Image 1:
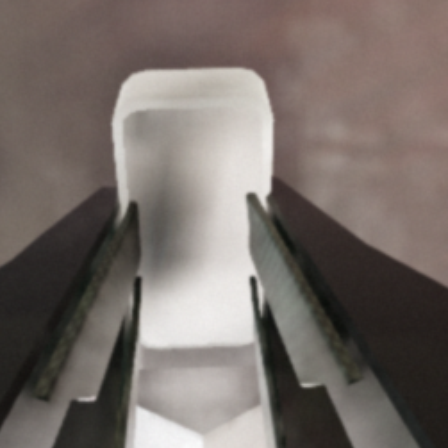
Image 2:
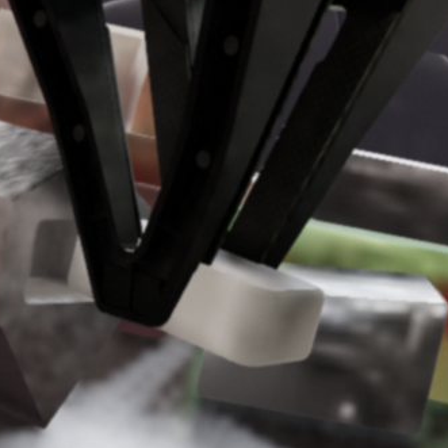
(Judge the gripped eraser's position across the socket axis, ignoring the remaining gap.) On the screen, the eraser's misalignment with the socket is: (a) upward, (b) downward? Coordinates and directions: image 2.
(a) upward
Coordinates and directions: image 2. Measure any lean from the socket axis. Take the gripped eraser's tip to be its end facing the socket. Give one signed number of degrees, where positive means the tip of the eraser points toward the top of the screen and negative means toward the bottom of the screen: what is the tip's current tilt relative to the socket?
3
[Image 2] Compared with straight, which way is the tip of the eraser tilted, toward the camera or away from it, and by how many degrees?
Toward the camera, 2°
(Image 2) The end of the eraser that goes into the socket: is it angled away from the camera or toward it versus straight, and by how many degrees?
Toward the camera, 2°
